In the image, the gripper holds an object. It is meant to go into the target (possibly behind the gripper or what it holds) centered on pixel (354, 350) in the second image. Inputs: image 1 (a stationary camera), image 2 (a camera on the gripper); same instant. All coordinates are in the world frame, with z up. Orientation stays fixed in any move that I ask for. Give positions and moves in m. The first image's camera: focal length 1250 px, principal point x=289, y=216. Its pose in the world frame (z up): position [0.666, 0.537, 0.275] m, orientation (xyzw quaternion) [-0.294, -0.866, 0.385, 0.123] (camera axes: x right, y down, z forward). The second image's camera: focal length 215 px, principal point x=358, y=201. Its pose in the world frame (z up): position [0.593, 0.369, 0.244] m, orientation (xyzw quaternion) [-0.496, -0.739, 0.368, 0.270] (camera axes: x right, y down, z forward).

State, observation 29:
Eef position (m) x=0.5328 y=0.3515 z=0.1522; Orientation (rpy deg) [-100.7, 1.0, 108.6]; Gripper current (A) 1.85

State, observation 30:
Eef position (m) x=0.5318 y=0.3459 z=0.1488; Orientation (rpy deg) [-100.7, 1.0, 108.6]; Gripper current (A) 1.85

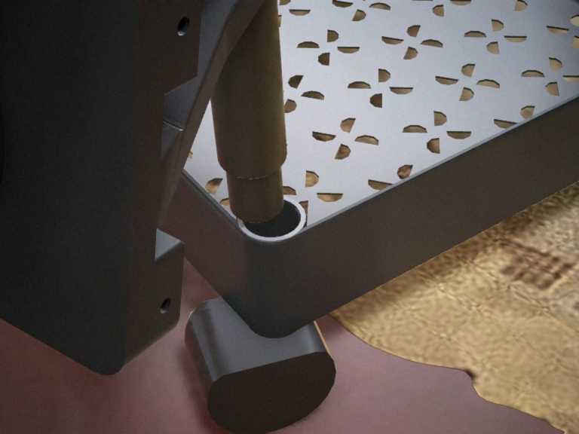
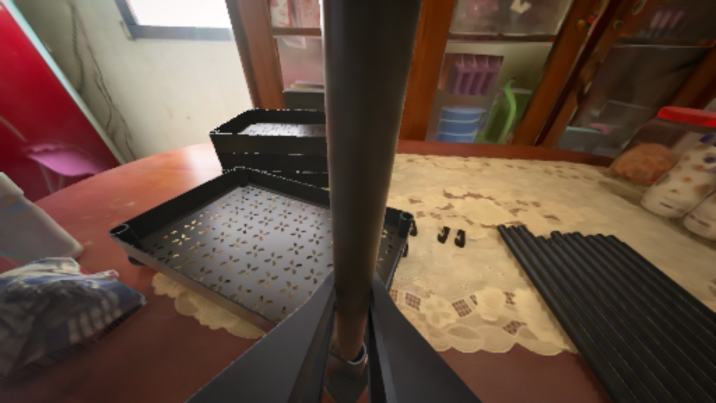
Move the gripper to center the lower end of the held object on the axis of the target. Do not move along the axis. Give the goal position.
x=0.5297 y=0.3491 z=0.1488
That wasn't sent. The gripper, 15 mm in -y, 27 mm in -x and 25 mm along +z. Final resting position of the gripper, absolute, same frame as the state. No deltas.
x=0.5048 y=0.3309 z=0.1738
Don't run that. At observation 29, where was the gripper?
x=0.5328 y=0.3515 z=0.1522
